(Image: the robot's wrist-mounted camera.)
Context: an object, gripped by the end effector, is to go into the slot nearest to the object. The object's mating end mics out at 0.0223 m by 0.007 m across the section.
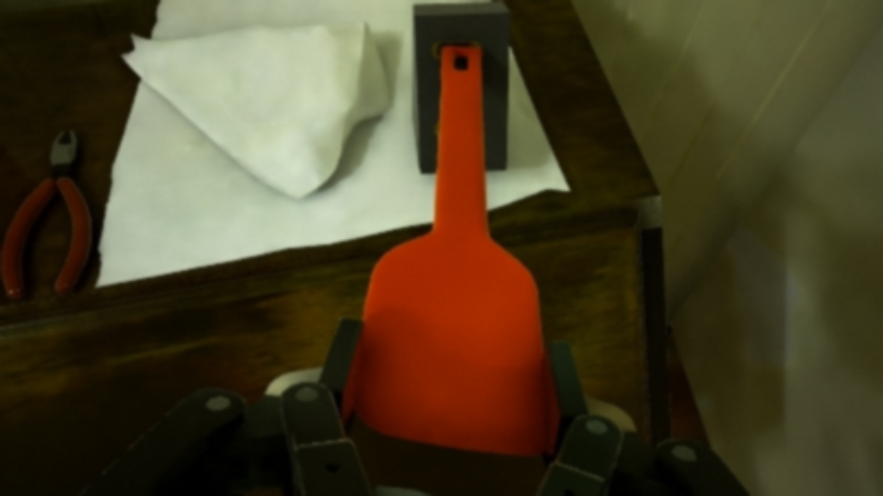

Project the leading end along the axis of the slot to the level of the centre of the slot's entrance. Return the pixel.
(461, 49)

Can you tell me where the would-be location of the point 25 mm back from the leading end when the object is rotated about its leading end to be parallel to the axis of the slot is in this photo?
(465, 62)

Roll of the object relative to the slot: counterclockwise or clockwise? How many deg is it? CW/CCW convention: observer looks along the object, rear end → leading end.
3° clockwise

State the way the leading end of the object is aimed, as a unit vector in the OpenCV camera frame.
[0.03, -0.63, 0.77]

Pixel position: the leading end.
(462, 50)

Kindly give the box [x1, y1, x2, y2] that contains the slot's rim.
[436, 42, 477, 57]

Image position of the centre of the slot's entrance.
(456, 50)

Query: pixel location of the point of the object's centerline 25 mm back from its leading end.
(461, 70)

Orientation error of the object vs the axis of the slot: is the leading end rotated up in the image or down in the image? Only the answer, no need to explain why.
up
